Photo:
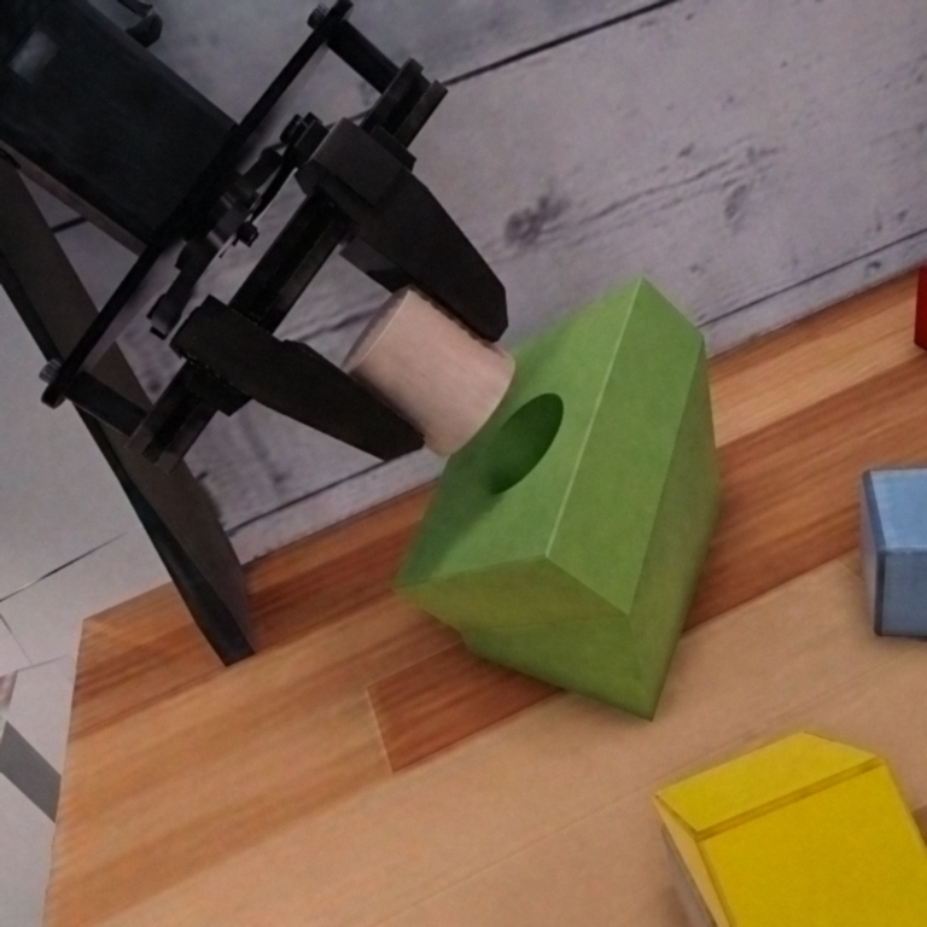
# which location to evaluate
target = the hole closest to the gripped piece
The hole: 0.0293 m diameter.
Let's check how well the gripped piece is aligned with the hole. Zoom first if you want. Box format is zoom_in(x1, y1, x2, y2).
zoom_in(310, 280, 620, 590)
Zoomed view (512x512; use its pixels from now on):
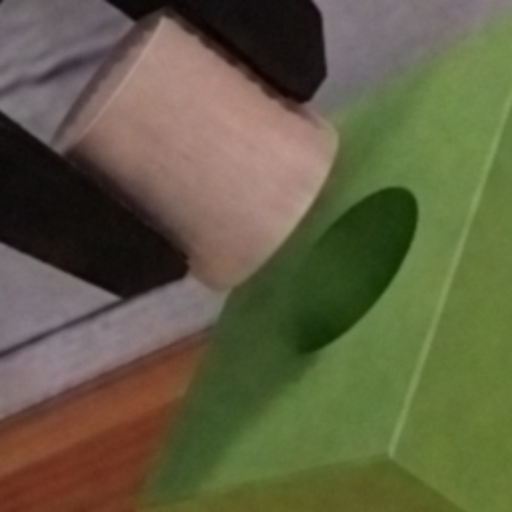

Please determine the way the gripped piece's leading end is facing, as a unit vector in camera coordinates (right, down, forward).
[0.77, 0.56, 0.31]

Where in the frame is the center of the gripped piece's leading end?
(272, 210)

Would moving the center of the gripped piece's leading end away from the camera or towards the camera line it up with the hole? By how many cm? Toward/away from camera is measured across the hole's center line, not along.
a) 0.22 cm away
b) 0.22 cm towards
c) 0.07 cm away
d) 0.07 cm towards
a

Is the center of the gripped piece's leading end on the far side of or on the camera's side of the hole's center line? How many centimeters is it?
Camera's side, 0.22 cm

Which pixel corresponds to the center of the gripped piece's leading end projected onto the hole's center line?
(267, 209)

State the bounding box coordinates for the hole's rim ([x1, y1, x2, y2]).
[277, 187, 417, 354]

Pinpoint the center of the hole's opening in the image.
(344, 269)

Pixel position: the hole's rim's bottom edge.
(283, 348)

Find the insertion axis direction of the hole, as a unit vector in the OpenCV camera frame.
[0.75, 0.55, 0.38]

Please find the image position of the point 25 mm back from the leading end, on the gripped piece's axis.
(129, 101)

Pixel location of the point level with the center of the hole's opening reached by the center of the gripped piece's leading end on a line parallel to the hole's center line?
(351, 271)

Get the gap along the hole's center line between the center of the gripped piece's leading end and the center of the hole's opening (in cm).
1.52 cm

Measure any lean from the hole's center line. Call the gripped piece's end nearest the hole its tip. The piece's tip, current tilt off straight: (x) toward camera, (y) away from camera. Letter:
x

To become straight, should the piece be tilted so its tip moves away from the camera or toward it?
It should be tilted so its tip moves away from the camera.
